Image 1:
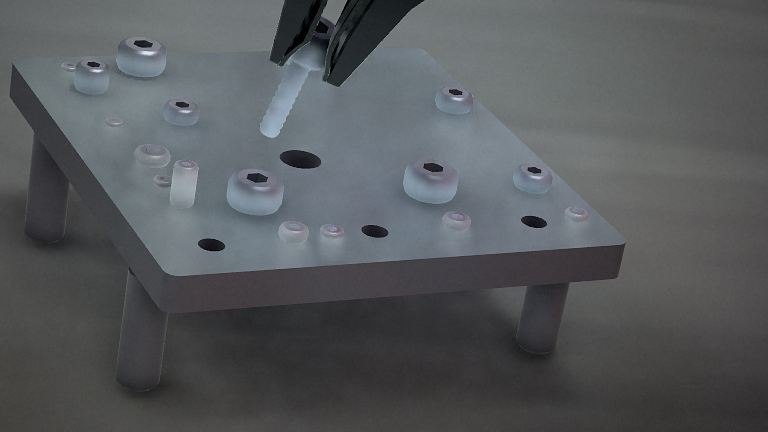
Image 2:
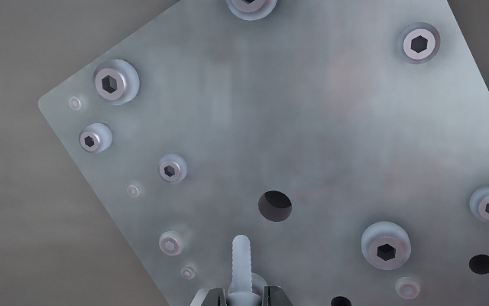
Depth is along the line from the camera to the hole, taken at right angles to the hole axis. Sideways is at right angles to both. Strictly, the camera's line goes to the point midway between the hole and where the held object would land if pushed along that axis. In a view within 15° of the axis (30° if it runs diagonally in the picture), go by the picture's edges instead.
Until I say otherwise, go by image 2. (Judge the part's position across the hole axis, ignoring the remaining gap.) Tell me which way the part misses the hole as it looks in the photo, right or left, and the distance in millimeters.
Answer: Left, 4.6 millimeters
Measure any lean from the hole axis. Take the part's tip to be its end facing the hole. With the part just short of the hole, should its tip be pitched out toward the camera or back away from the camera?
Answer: Back away from the camera
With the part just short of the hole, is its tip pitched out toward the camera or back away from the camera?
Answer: Out toward the camera
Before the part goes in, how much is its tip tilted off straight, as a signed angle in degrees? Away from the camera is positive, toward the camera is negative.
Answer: -4°
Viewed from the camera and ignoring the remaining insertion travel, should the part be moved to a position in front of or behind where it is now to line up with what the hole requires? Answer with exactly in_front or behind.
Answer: in_front
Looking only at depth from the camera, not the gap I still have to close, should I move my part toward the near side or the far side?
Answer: Toward the near side.
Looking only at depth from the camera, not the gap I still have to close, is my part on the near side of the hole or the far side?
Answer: It's on the far side.
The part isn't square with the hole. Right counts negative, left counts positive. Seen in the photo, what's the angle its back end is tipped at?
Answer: -18°
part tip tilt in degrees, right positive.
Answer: -18
